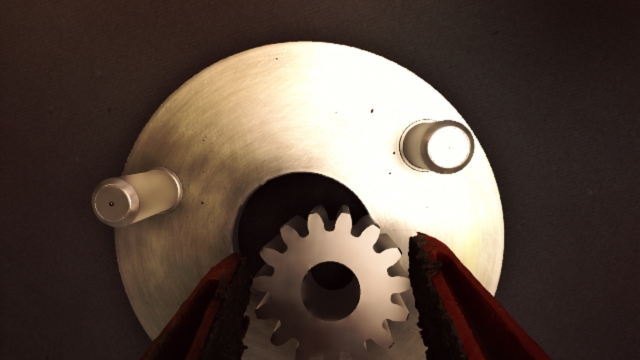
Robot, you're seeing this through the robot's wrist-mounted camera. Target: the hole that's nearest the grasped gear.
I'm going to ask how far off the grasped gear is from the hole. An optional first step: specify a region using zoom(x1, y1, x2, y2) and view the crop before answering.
zoom(180, 20, 520, 360)
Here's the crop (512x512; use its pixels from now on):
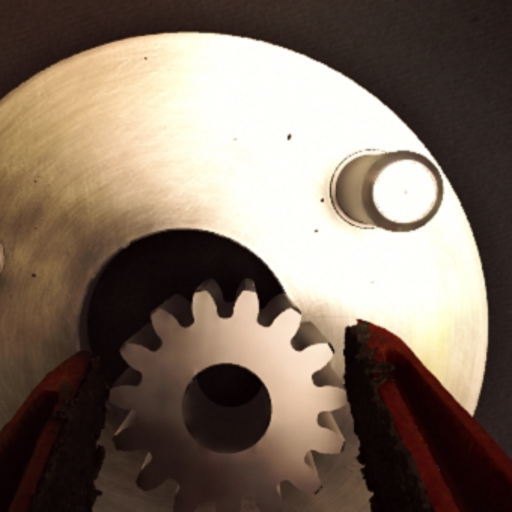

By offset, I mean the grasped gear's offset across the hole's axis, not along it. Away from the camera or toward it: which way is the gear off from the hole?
away

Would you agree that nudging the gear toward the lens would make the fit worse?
No

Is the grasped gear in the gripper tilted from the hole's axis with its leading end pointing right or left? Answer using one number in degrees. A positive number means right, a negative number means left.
1

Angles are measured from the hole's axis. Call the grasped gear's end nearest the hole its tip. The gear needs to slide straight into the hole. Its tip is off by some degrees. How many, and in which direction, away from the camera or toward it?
7 degrees, away from the camera.

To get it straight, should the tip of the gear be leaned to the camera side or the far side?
Lean it 7° to the camera side.

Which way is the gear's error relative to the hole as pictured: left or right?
Right

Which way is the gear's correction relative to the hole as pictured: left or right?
Left

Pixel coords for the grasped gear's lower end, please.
[230, 372]

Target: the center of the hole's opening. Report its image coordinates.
[184, 338]

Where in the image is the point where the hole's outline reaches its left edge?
[78, 315]

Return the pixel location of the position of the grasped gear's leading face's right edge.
[325, 393]

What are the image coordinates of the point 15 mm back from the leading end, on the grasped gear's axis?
[228, 391]

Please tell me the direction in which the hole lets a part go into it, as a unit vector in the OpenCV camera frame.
[0.06, -0.12, 0.99]

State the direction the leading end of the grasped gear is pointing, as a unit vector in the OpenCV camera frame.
[0.06, 0.00, 1.00]

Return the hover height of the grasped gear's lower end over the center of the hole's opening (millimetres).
5.6 mm

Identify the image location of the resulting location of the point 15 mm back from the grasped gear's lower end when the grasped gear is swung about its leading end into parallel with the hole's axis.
[228, 401]

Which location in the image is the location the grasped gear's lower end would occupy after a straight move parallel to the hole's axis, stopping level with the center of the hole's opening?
[230, 363]
